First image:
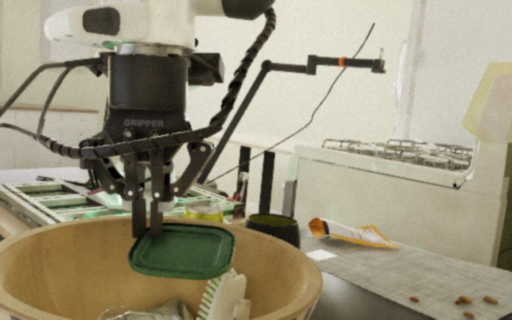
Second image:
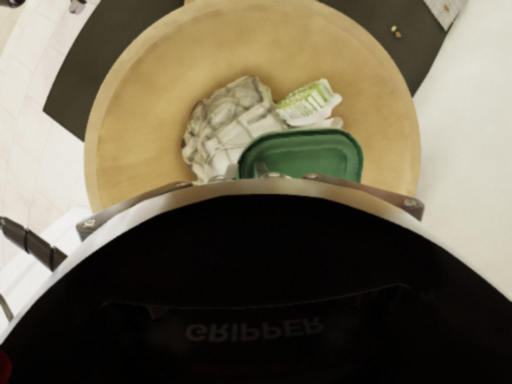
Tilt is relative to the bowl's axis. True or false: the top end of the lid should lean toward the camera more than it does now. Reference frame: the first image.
False
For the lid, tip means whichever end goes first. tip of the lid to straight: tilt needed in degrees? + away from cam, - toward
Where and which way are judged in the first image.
-10°
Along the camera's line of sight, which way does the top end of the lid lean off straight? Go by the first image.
Toward the camera
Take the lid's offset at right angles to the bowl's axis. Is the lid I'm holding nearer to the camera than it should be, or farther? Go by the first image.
It's nearer than it should be.
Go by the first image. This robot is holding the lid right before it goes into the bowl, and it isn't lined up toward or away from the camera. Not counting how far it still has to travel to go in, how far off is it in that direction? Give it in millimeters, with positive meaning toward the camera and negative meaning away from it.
+6.4 mm
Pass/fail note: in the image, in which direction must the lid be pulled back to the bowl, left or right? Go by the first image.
Left
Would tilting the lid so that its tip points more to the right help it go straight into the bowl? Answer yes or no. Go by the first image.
no
